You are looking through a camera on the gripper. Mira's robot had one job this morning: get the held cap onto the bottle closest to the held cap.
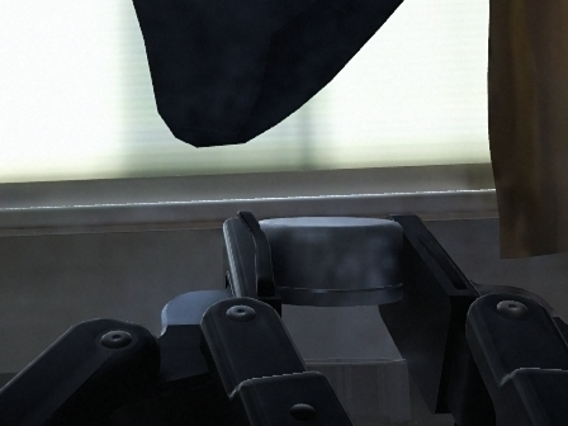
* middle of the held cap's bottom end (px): (326, 295)
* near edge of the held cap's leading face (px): (326, 307)
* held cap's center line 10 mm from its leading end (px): (326, 242)
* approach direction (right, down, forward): [0.02, 0.99, -0.15]
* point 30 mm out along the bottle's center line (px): (335, 199)
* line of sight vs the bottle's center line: 88°
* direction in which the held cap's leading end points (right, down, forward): [0.01, 1.00, 0.03]
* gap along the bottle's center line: 12.1 mm
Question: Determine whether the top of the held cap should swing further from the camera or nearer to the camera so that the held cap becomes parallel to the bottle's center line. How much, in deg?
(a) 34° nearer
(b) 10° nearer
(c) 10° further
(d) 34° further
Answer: c
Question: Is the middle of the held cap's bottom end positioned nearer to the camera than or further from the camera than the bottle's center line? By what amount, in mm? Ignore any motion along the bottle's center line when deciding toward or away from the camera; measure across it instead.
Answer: Unclear from this view: probably between 7.0 mm nearer and 14.0 mm further. I'd look again from closer, or from another side.
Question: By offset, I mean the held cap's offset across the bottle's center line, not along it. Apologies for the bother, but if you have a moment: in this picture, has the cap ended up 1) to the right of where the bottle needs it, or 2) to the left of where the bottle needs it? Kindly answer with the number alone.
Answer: 2
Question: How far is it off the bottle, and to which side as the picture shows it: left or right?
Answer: 2.4 mm to the left
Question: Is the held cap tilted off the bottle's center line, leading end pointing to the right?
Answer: no
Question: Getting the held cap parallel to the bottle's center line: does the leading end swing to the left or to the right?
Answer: right
